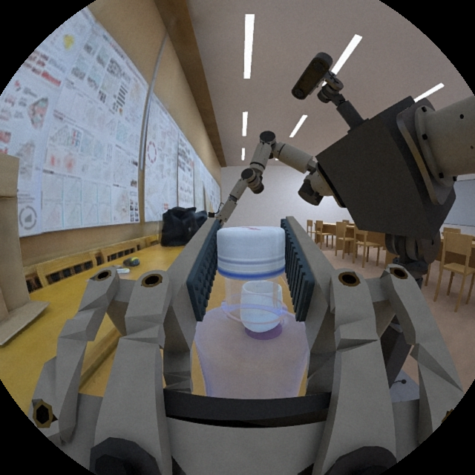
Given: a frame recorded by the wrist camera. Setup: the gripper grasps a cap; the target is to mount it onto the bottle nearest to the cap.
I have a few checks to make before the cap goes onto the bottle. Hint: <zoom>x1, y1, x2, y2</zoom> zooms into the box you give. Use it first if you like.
<zoom>180, 210, 300, 330</zoom>
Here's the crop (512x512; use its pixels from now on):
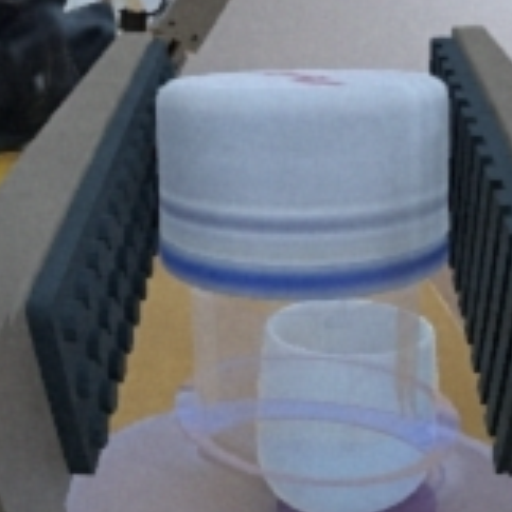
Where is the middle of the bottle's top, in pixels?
[304, 278]
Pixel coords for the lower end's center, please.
[304, 254]
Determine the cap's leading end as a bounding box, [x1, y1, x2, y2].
[160, 219, 449, 302]
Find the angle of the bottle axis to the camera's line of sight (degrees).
72 degrees
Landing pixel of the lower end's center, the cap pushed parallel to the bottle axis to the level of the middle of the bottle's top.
[305, 282]
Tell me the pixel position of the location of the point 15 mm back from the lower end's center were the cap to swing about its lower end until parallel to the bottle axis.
[302, 128]
